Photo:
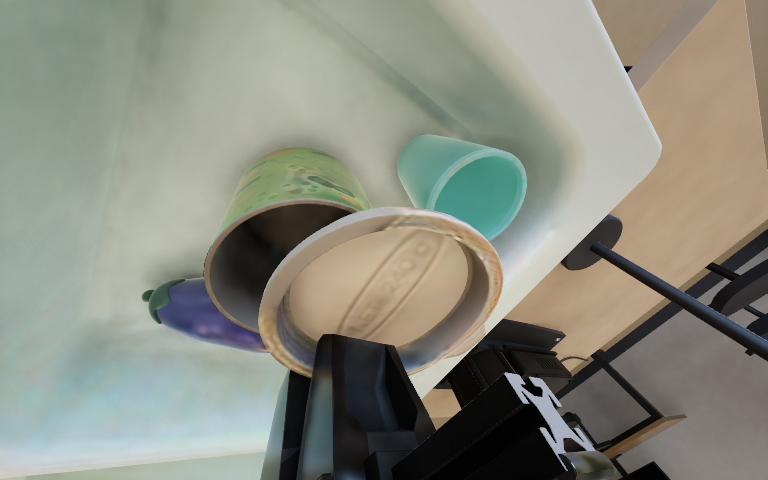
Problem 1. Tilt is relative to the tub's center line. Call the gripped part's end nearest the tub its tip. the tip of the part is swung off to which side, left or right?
right

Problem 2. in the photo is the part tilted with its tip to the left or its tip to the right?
right

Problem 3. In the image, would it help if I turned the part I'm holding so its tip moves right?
No

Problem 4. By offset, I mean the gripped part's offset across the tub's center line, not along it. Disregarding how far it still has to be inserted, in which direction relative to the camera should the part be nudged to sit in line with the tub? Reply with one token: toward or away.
away

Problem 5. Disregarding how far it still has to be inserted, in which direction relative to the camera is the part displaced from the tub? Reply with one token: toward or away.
toward

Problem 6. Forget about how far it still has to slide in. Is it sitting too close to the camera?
Yes

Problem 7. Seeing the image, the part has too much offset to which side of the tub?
The right

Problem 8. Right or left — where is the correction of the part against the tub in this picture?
Left

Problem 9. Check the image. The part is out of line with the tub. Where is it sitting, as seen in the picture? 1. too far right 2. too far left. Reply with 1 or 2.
1
